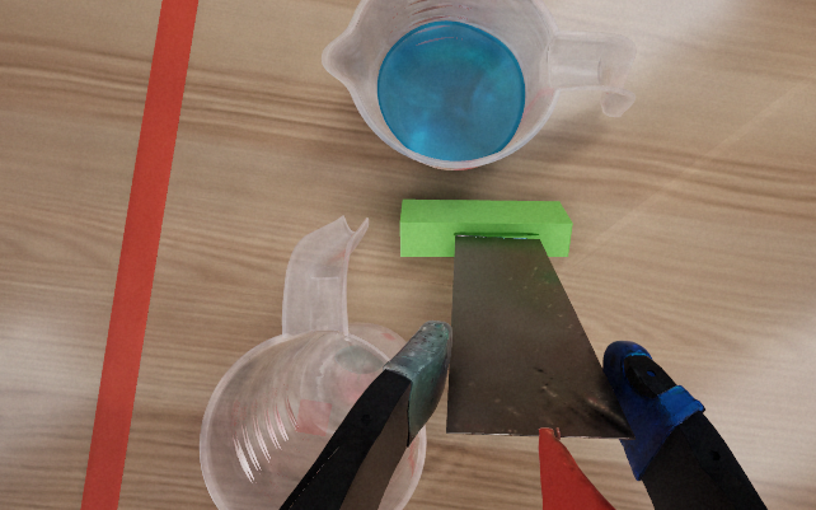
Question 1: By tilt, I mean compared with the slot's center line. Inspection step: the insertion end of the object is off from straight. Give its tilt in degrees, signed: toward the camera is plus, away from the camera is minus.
-9.9°
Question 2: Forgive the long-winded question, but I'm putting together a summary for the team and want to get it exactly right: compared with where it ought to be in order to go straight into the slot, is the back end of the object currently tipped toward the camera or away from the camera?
Toward
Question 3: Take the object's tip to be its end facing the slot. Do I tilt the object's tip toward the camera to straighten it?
Yes.
